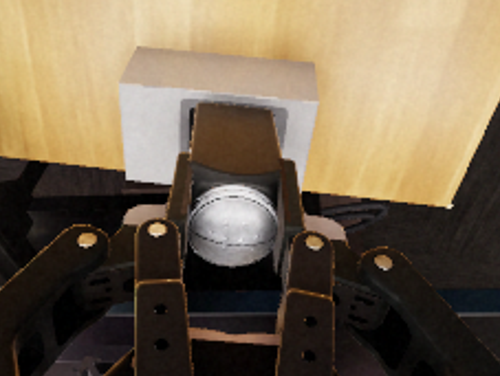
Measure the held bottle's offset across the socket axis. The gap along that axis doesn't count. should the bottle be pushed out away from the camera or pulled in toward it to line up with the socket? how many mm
pushed out away from the camera, 6.9 mm
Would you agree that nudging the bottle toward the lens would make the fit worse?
Yes
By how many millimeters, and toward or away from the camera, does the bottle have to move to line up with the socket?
6.9 mm away from the camera.
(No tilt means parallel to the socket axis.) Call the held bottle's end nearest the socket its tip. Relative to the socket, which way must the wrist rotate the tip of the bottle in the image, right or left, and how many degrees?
Right, 4.5 degrees
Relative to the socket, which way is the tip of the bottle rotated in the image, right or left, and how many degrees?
Left, 4.5 degrees
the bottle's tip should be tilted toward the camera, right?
yes
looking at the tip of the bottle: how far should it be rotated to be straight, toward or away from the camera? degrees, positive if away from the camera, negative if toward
-8.2°
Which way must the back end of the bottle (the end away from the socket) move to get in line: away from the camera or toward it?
Away from the camera
